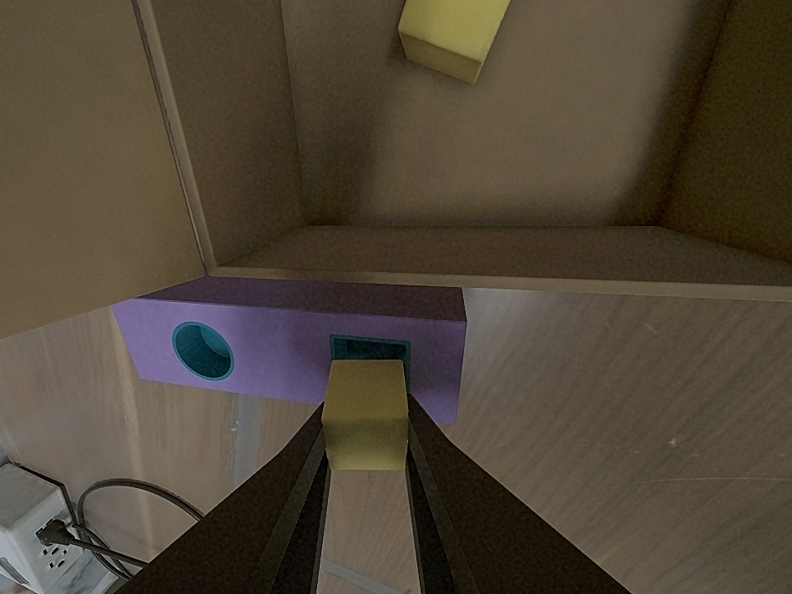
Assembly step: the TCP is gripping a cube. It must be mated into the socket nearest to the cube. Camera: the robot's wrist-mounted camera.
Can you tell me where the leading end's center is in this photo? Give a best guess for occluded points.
(367, 384)
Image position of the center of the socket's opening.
(369, 371)
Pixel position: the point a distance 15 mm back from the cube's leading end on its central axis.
(366, 417)
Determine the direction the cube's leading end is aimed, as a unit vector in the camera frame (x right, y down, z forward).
[0.02, -0.49, 0.87]
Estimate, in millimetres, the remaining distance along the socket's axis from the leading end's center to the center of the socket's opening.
5 mm
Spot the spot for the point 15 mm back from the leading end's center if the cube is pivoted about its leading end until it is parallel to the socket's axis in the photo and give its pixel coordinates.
(357, 413)
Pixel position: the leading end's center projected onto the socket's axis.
(367, 379)
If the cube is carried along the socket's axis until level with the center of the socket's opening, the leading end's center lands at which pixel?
(370, 376)
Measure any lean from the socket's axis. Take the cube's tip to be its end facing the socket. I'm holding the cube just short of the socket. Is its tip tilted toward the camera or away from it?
Toward the camera.
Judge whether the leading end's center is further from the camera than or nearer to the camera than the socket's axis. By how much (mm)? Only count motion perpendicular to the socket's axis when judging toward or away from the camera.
2 mm further
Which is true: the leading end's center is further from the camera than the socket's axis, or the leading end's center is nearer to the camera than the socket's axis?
further
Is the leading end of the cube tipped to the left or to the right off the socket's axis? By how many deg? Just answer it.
13 deg left
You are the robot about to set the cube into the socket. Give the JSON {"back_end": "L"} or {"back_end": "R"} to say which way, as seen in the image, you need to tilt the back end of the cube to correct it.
{"back_end": "L"}
